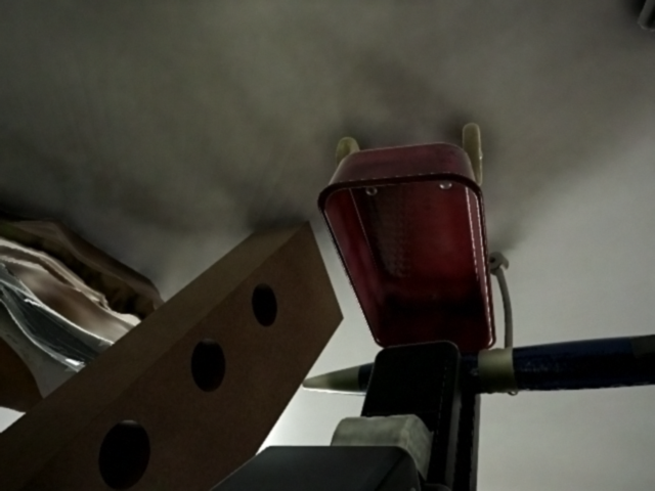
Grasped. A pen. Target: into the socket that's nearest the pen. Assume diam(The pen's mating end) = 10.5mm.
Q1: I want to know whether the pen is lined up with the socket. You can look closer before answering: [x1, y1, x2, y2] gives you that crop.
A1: [160, 191, 460, 491]
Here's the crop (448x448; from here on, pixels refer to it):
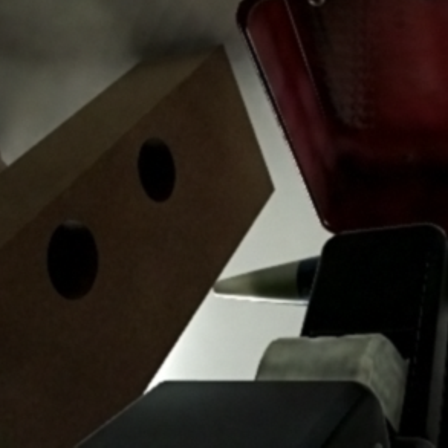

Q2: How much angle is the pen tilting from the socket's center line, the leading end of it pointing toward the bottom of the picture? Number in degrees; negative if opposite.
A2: 0.1

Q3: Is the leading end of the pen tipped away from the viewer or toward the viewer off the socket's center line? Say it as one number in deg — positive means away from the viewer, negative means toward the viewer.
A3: -0.1

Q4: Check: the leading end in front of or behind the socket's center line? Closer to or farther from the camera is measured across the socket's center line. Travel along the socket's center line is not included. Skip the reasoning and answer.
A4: behind

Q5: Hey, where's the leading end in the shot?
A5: [215, 288]

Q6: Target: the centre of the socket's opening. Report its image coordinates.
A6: [73, 259]

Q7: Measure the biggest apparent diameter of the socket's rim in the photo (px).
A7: 80 px

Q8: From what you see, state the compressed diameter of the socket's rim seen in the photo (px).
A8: 51 px

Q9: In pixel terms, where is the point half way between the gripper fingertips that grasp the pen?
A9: [403, 265]

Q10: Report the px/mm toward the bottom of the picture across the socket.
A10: 5.0

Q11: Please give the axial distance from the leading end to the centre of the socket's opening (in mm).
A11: 30.3 mm

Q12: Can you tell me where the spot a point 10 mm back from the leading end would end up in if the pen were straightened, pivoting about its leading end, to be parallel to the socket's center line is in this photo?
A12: [262, 285]

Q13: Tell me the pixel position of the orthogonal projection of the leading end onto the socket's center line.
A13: [200, 247]

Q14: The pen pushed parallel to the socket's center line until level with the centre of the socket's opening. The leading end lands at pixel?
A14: [90, 297]
